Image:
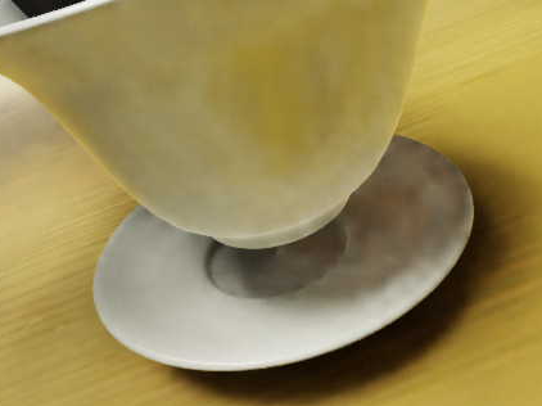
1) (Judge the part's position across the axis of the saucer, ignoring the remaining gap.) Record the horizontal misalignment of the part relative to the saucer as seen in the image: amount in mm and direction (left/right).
3.0 mm right
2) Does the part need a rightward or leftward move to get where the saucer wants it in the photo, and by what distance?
Leftward, 3.0 mm
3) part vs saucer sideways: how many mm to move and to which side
3.0 mm, left
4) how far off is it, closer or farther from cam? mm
farther, 1.4 mm
